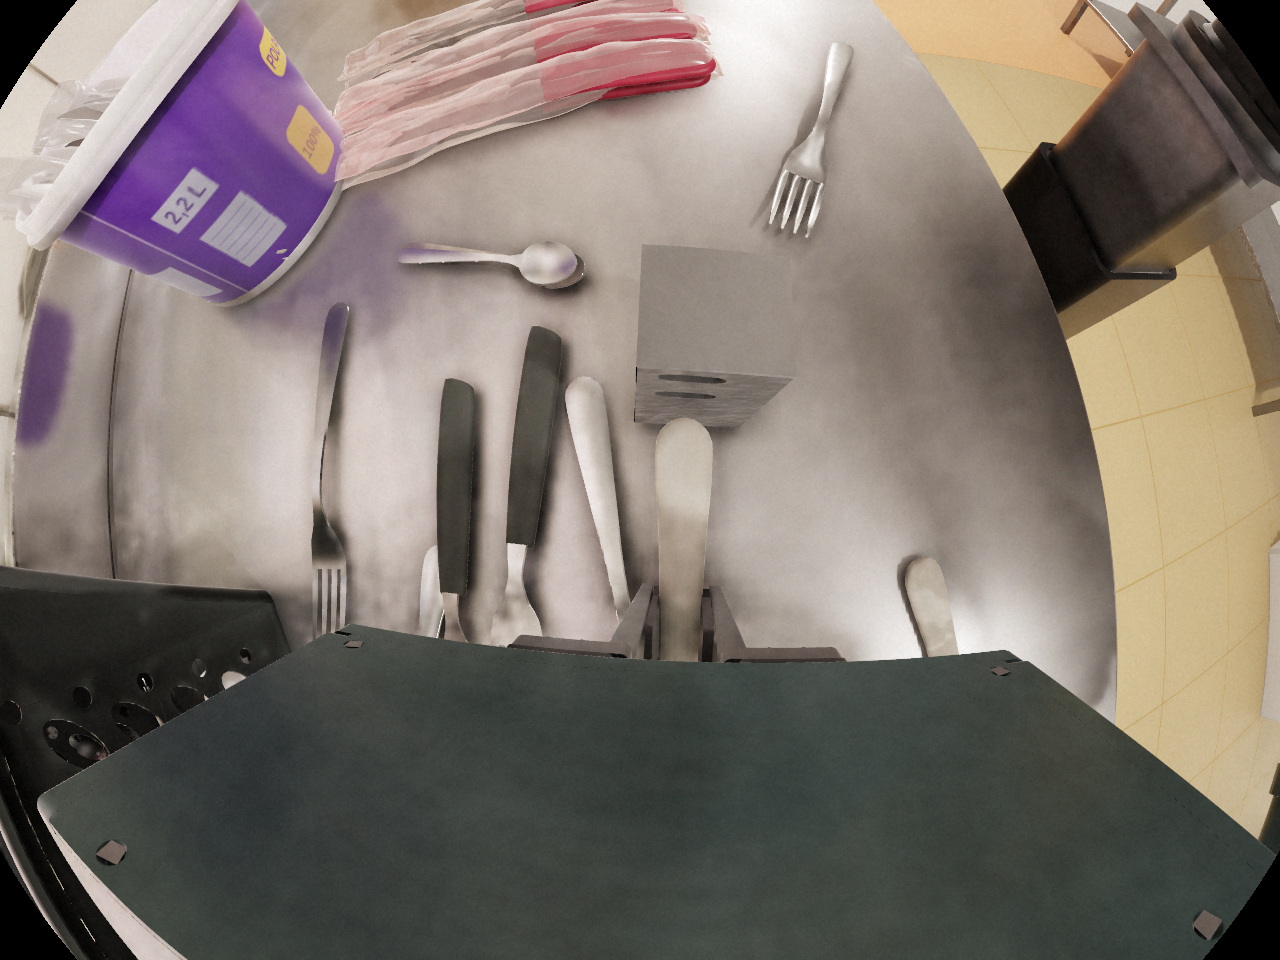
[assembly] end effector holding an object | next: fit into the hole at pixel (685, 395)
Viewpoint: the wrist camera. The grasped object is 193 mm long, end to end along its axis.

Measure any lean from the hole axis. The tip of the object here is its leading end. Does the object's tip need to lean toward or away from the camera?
It needs to lean away from the camera.

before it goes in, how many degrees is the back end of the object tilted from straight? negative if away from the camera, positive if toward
-3.4°

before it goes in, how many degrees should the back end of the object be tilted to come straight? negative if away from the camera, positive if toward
+3.4°

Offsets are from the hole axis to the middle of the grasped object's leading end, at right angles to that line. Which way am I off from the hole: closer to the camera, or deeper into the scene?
Deeper into the scene.

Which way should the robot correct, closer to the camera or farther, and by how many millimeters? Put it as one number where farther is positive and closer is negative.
-6.9 mm

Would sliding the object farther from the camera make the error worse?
Yes
